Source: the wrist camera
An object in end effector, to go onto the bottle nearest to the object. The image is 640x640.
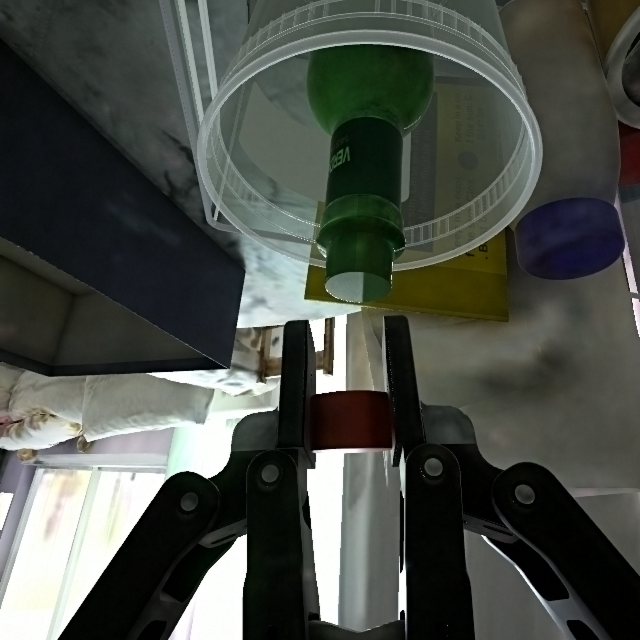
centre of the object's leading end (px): (349, 397)
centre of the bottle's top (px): (358, 288)
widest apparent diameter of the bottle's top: 67 px
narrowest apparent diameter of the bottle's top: 31 px
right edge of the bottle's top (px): (392, 290)
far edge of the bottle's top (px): (357, 302)
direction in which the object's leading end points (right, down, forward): [-0.03, -0.95, 0.32]
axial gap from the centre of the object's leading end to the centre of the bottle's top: 33.2 mm
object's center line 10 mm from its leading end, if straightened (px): (346, 433)
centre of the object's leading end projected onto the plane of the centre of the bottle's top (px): (355, 290)
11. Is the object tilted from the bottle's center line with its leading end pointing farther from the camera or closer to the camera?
closer
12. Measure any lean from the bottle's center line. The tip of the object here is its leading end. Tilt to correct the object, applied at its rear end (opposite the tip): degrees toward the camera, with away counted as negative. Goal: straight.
5°
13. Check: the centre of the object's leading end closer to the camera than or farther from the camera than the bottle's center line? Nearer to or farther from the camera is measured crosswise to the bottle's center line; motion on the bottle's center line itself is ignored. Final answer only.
farther
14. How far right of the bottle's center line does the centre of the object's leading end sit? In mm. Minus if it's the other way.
-0.6
